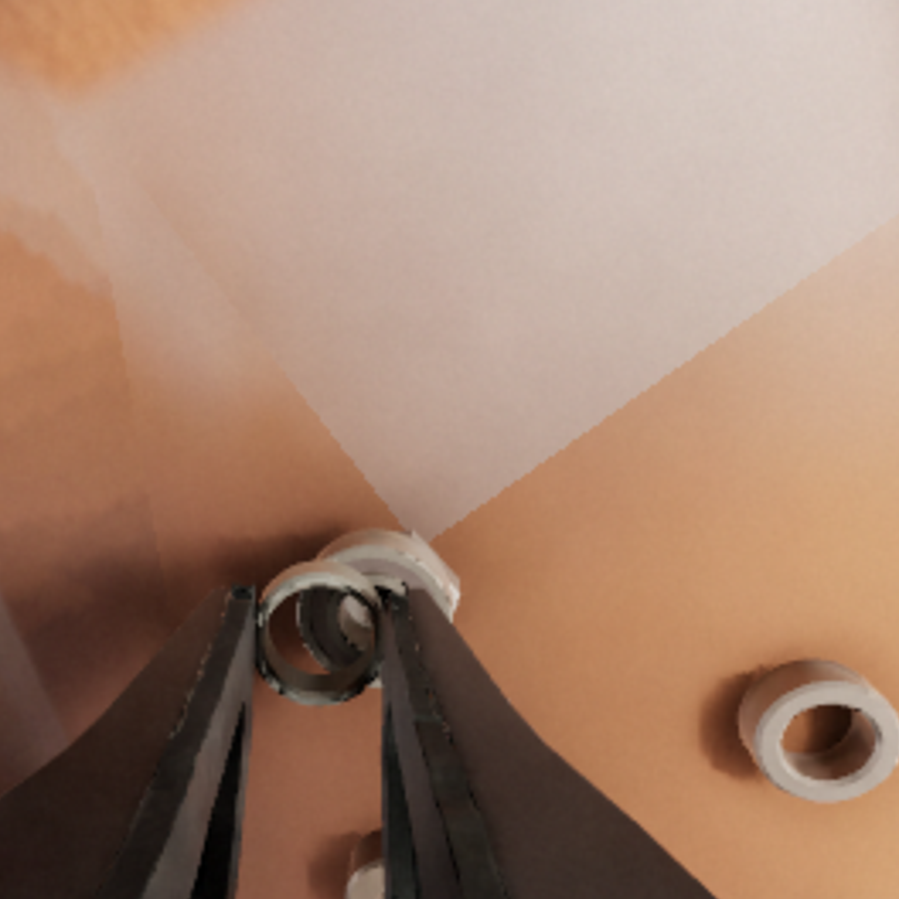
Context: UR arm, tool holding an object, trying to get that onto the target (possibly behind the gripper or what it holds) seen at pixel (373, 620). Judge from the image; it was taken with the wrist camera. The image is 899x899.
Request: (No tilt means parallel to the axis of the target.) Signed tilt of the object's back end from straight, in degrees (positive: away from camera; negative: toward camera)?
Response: -9°
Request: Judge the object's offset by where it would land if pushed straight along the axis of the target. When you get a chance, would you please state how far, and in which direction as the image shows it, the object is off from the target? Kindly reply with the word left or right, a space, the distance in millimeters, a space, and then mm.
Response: left 7 mm
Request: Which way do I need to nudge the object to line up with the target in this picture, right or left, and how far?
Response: Right, 7 mm
